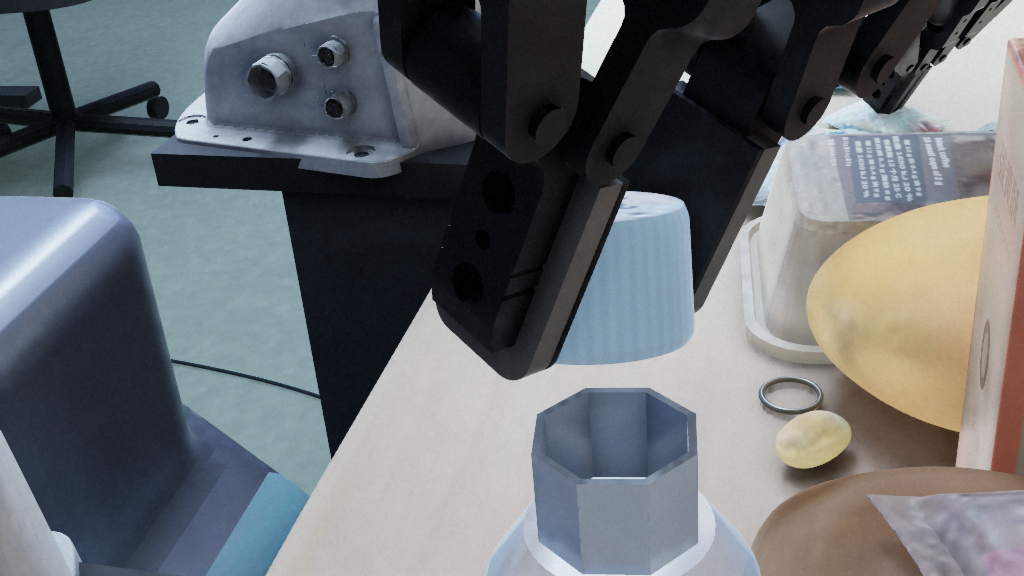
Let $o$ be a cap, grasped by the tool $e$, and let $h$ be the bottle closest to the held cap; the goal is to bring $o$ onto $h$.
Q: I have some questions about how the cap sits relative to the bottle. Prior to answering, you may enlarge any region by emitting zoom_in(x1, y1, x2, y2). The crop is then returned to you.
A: zoom_in(410, 186, 800, 576)
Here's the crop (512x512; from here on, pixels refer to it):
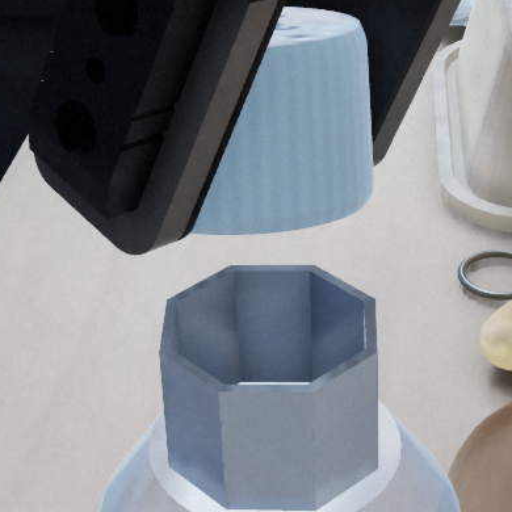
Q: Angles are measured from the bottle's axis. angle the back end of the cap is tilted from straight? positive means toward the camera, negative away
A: -16°
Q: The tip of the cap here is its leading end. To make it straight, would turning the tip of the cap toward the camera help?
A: No
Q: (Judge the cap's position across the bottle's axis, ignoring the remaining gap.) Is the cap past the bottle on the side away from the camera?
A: Yes
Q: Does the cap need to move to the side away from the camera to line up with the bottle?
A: No
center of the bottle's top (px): (268,324)
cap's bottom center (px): (239,197)
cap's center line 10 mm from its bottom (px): (237,121)
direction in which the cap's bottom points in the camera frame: [0.05, 0.97, 0.23]
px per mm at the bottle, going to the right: 8.0
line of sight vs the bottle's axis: 54 degrees
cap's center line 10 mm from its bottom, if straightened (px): (236,129)
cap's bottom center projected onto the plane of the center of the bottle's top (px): (243,270)
